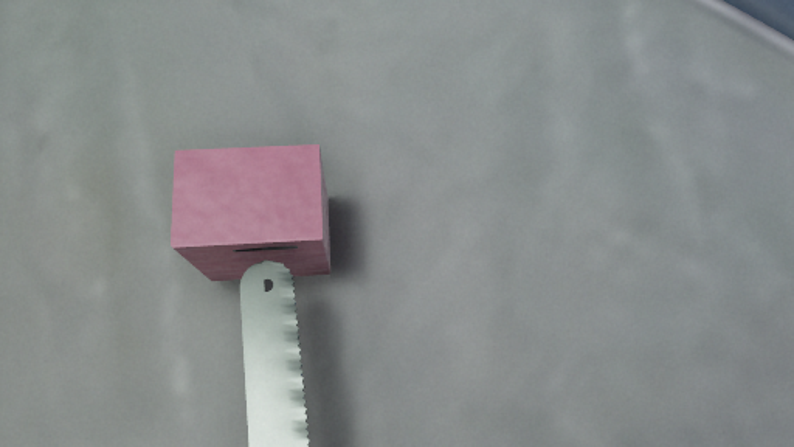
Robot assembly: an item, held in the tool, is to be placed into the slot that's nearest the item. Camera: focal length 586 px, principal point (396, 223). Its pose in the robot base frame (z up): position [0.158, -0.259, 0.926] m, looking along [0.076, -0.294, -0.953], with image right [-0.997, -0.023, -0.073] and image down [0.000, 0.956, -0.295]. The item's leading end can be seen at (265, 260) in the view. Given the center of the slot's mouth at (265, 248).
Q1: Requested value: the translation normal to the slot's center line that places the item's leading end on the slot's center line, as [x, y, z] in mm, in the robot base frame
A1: [0.1, 0.0, -0.1]
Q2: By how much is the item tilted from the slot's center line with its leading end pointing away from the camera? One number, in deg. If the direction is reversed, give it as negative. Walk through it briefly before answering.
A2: If it were straight, the item would be seen about 76° from end-on
It's seen about 68° from end-on
Its tail end leans 76 - 68 = 8° toward the camera, so its leading end points away from the camera
Answer: +8
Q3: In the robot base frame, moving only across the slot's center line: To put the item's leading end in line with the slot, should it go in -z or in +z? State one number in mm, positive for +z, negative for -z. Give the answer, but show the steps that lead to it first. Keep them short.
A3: Move right ≈ 0.0 mm, along [-0.96, -0.09, -0.28]
Move away from the camera ≈ 0.1 mm, along [0.28, 0.03, -0.96]
z: 0.0 × -0.28 + 0.1 × -0.96 = -0.1 mm
Answer: -0.1
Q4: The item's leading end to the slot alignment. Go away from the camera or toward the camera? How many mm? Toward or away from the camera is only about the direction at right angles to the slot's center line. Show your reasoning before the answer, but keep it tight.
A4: Leading end at (265, 260), slot at (265, 248)
Gap along the axis ≈ 2.7 mm
Pushed straight in, it lands at (265, 248)
Its miss has a component of 0.1 px toward the camera
Scale that way ≈ 1.2 px/mm
Offset = 0.1 / 1.2 = 0.1 mm
Answer: 0.1 mm away
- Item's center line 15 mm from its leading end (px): (270, 326)
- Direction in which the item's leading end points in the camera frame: [-0.16, -0.90, 0.41]
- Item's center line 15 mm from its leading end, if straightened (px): (265, 328)
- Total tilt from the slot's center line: 9 degrees
